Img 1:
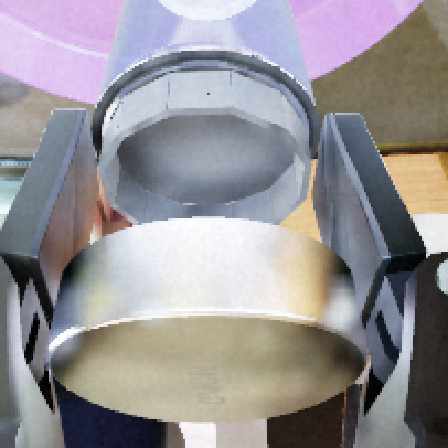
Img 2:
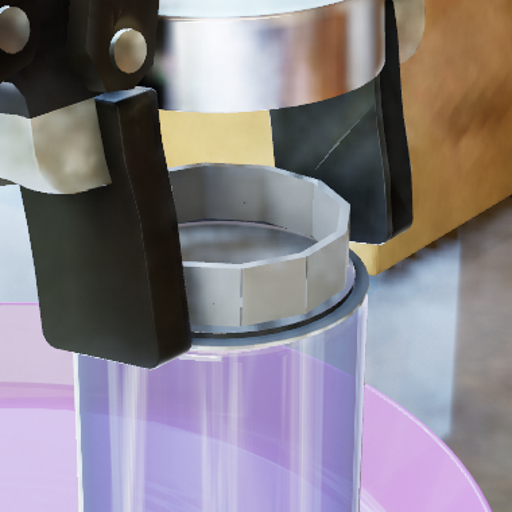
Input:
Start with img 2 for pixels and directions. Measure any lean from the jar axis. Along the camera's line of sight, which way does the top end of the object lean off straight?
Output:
Away from the camera
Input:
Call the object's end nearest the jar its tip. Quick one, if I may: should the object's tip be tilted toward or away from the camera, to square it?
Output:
Away
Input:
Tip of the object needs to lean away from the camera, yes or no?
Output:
Yes
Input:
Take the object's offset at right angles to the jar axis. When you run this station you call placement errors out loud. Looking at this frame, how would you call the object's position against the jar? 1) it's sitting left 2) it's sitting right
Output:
2
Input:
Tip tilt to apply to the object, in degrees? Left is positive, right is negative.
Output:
+2°
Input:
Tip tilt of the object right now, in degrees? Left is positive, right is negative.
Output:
-2°
